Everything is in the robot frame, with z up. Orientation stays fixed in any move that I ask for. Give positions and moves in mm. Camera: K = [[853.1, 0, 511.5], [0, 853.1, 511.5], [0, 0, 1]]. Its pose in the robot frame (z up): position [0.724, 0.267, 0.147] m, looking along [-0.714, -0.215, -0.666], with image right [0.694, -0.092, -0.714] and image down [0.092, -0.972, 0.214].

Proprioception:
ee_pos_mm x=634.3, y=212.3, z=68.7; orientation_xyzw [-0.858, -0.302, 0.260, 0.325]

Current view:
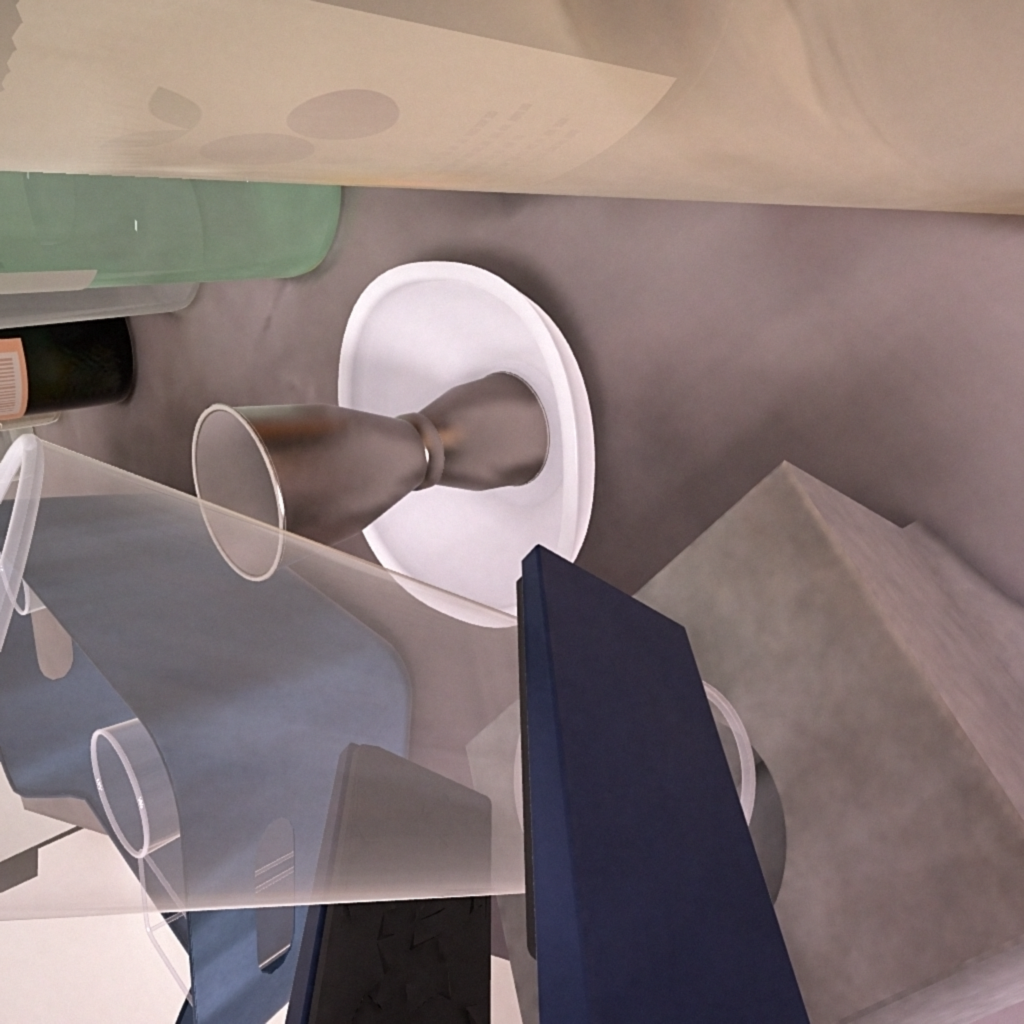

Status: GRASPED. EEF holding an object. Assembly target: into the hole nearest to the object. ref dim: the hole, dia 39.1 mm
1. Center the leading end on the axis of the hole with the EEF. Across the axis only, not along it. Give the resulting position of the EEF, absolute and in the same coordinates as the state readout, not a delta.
x=633.5, y=204.7, z=72.9

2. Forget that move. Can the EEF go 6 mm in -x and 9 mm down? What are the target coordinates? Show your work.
Now at x=634.3, y=212.3, z=68.7
Move by x=-6.0, y=0.0, z=-9.0
x: 634.3 - 6.0 = 628.3
y: 212.3 + 0.0 = 212.3
z: 68.7 - 9.0 = 59.7
So: x=628.3, y=212.3, z=59.7

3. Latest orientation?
[-0.858, -0.302, 0.260, 0.325]
